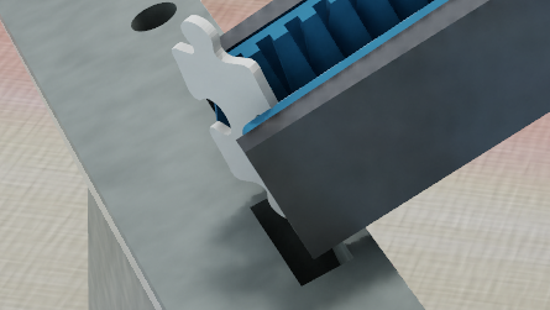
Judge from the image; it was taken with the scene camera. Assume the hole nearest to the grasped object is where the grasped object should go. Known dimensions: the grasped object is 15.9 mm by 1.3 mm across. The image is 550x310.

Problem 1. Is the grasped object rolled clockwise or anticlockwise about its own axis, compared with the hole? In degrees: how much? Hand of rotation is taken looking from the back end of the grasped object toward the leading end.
25 degrees anticlockwise
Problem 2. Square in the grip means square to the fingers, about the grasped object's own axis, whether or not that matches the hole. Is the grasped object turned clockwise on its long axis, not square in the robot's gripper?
no
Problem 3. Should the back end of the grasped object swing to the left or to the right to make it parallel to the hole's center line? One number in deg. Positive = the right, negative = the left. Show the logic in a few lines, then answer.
Leading end at (293, 216)
20 mm back along its center line: (227, 83)
If it were straight, that would be at (228, 83)
The difference has a component of 1.4 px to the left
At about 8.67 px/mm, that's 1.4 / 8.67 = 0.2 mm
Its back end leans asin(0.2 / 20) = 1° that way, so its leading end points to the right
Answer: 1
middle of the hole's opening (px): (300, 232)
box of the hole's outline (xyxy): [249, 180, 354, 286]
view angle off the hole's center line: 59 degrees
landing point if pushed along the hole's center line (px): (300, 230)
